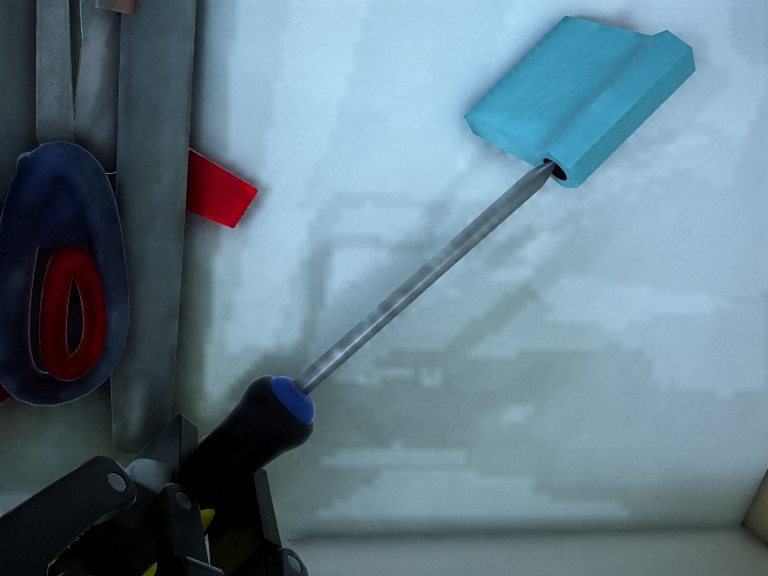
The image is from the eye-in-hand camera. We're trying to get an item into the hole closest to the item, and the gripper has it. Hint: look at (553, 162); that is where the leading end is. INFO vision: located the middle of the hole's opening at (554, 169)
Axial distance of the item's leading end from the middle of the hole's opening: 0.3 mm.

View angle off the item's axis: 74.1 degrees
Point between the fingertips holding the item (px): (201, 462)
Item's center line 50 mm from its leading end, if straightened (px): (433, 281)
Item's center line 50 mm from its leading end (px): (428, 277)
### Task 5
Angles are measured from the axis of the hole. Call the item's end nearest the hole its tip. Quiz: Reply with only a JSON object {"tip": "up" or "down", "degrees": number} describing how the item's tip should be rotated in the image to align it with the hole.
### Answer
{"tip": "up", "degrees": 2.3}
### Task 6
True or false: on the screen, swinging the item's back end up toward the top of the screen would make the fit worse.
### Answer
True
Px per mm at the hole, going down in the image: 3.3
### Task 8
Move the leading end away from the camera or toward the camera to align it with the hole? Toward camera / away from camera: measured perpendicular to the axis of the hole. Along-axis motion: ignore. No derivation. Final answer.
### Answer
Away
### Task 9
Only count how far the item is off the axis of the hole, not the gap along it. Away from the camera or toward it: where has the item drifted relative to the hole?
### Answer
Toward it
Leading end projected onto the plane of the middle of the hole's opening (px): (554, 161)
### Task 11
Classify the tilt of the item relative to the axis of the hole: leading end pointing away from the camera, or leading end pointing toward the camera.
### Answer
Toward
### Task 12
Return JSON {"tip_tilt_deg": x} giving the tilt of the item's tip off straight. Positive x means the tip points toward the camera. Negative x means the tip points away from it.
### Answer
{"tip_tilt_deg": 3.6}
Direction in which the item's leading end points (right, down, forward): [0.73, -0.68, -0.06]
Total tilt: 4.3 degrees
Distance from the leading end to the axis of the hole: 4.9 mm
